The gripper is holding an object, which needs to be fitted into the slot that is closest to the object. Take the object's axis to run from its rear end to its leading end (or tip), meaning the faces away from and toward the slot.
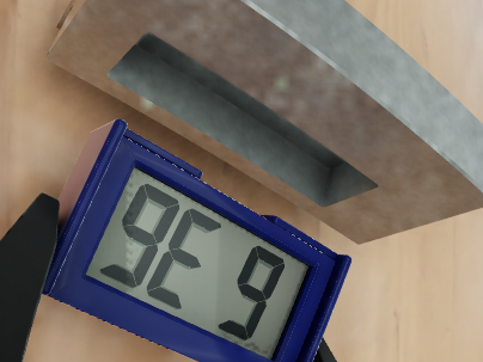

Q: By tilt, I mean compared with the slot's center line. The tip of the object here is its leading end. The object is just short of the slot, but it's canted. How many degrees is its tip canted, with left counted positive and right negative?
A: -7.1°
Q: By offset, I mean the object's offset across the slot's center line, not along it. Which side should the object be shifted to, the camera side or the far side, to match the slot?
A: The camera side, 1.8 mm.
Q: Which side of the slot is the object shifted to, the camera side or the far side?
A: The far side, 1.8 mm.
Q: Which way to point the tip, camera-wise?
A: Away from the camera.
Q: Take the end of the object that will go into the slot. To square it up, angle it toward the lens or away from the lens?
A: Away from the lens
